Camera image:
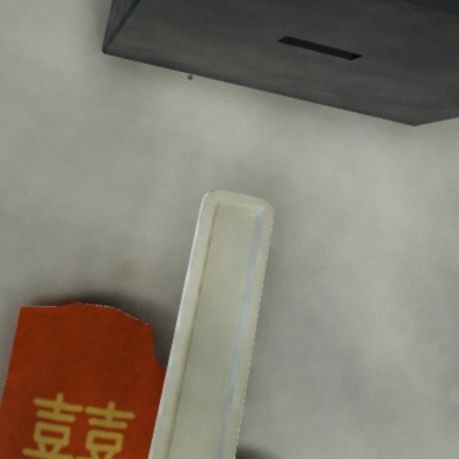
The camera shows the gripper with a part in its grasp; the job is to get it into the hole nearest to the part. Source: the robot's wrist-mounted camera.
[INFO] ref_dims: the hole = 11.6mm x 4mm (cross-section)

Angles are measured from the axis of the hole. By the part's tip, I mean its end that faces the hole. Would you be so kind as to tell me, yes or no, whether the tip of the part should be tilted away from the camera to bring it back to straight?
No

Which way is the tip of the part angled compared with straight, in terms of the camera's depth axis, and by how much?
Away from the camera, 3°

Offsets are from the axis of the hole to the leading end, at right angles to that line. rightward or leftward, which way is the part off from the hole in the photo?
leftward

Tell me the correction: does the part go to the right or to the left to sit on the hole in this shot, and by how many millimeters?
To the right, 7.3 millimeters

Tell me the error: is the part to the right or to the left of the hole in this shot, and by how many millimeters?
To the left, 7.3 millimeters
